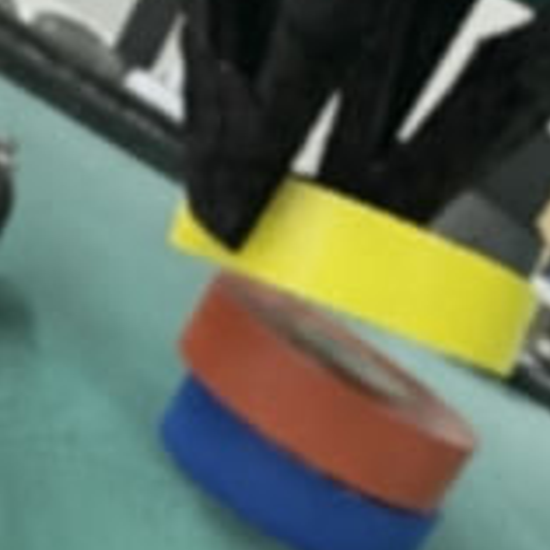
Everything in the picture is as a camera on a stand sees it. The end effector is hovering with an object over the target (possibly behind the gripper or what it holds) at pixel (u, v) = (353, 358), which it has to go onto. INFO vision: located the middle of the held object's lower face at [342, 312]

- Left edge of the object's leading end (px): [171, 245]
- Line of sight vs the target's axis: 81°
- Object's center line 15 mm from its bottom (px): [366, 244]
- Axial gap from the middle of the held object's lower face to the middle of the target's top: 11 mm
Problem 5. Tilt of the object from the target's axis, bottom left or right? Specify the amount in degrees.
Right, 12°
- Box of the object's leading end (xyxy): [169, 244, 506, 377]
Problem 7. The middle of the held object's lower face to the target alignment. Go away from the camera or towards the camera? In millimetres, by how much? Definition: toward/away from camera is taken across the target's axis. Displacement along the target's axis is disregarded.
Can't tell exactly from this view: somewhere between 14 mm away and 37 mm away. A closer look or another angle would help.
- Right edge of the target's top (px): [482, 442]
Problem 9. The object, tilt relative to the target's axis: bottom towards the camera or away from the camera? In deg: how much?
Towards, 7°
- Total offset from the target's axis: 30 mm
